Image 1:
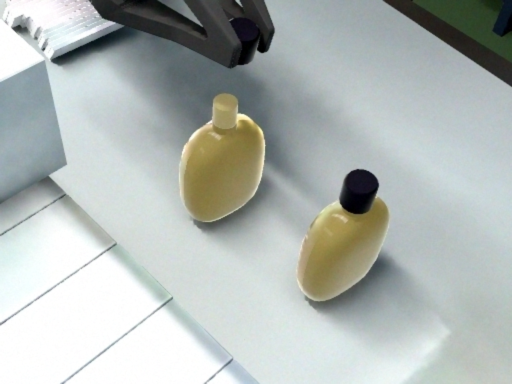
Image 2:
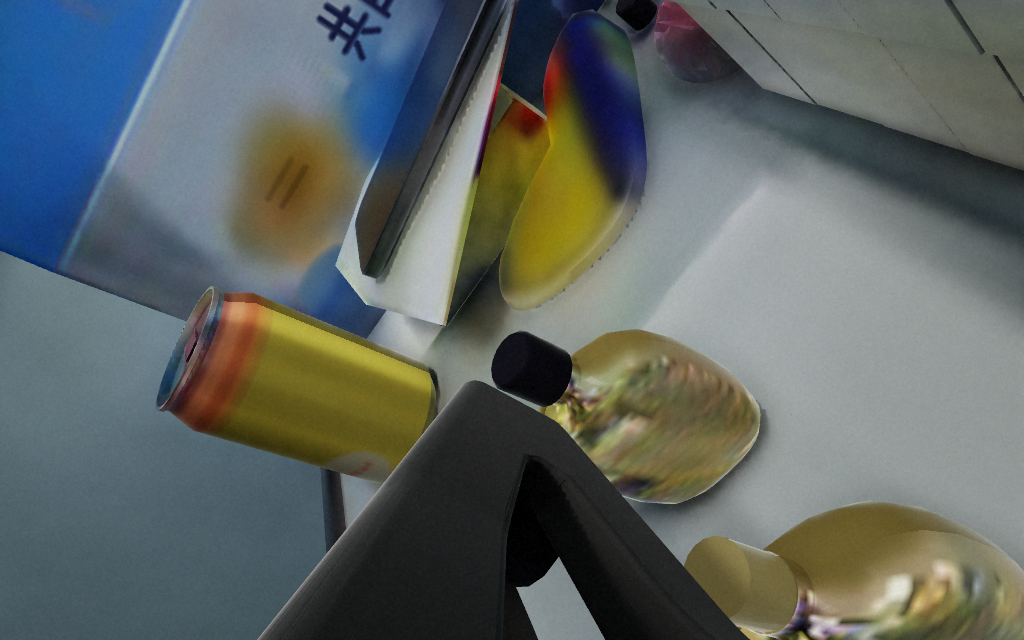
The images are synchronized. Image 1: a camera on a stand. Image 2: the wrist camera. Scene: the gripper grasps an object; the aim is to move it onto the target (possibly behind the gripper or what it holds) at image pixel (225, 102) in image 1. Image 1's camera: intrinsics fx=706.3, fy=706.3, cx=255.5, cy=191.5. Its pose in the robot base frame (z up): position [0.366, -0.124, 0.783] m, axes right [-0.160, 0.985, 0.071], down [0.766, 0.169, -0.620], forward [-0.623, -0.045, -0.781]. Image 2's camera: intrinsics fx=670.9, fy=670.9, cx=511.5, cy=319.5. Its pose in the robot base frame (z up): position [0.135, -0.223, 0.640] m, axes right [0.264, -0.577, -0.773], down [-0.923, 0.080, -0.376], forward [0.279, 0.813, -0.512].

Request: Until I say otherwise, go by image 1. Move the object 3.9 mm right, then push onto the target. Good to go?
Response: No. That move goes the wrong way. Swing the object's rear end 6° left and 7° to the far side, pivoting on its leading end. Move the object 3.9 mm left. Then slide it straight on.
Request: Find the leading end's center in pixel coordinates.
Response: (237, 52)
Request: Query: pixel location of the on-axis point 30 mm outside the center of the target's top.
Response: (228, 51)
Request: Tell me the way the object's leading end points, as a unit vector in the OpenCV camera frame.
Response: [-0.18, 0.51, 0.84]
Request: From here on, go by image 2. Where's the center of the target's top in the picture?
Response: (714, 577)
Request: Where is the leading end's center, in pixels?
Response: (538, 526)
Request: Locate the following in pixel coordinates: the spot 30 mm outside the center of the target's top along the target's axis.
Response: (560, 532)
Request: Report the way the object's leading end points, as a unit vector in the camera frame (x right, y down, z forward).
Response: [0.81, 0.46, 0.37]
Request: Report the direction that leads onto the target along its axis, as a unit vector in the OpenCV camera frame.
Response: [0.77, 0.38, 0.51]
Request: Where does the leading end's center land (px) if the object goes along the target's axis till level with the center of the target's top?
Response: (692, 571)
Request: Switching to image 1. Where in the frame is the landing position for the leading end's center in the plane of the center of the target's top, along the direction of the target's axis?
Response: (234, 103)
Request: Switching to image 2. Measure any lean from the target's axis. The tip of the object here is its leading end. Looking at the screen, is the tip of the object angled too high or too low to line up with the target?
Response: Too low
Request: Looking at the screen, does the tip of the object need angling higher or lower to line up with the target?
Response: Higher
